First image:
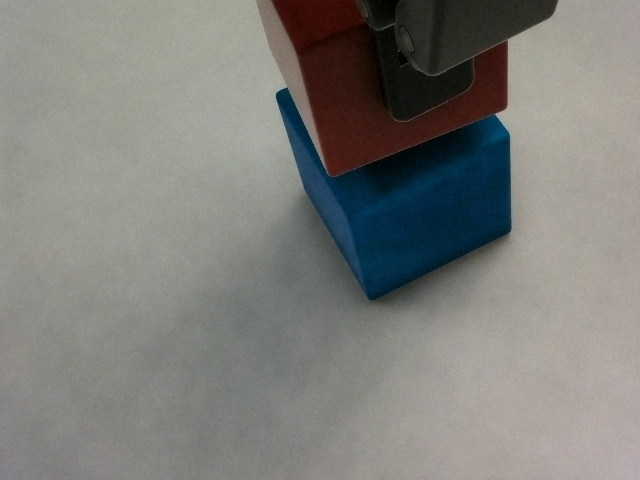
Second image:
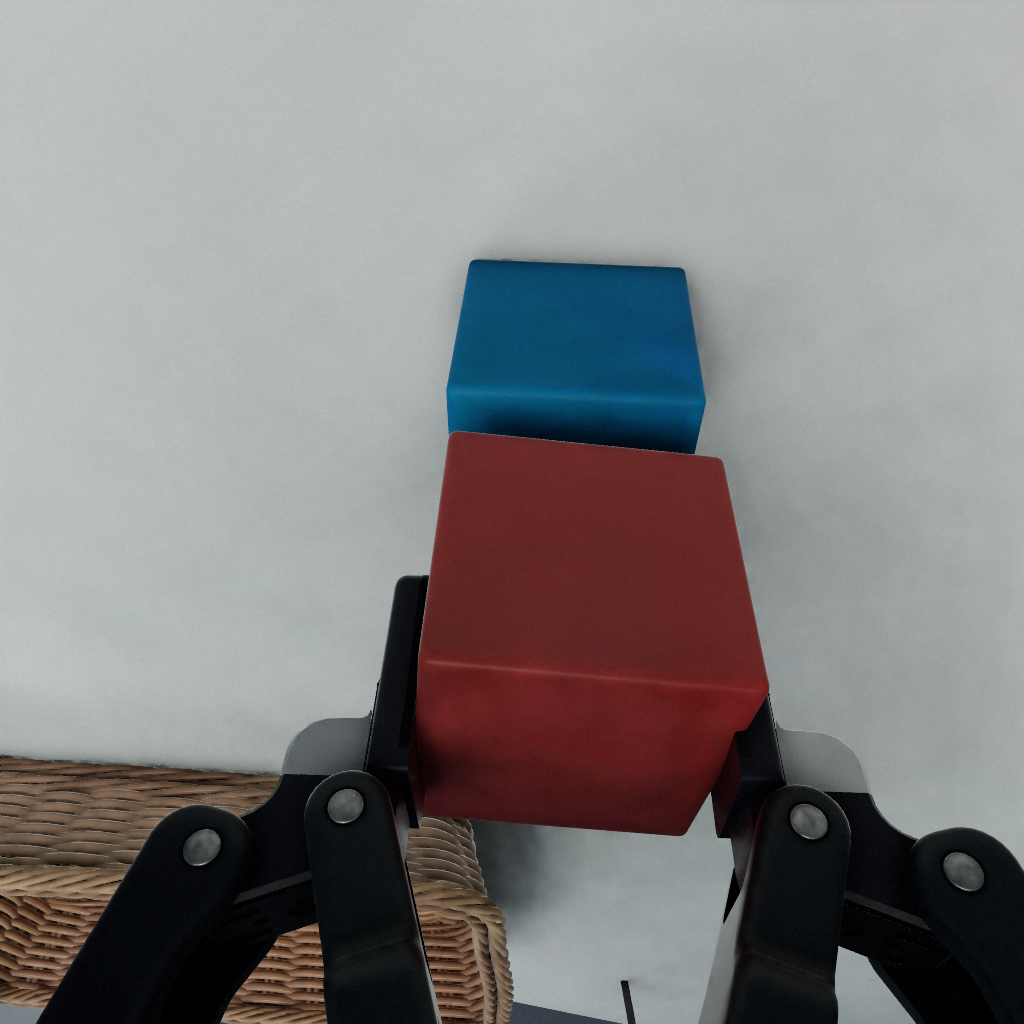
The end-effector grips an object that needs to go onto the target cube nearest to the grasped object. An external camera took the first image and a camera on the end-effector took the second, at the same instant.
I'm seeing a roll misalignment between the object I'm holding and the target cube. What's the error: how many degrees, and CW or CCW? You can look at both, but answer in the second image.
5° CW
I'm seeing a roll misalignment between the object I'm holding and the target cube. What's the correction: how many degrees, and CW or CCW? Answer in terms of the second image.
5° CCW
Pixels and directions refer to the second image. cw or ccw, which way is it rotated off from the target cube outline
cw
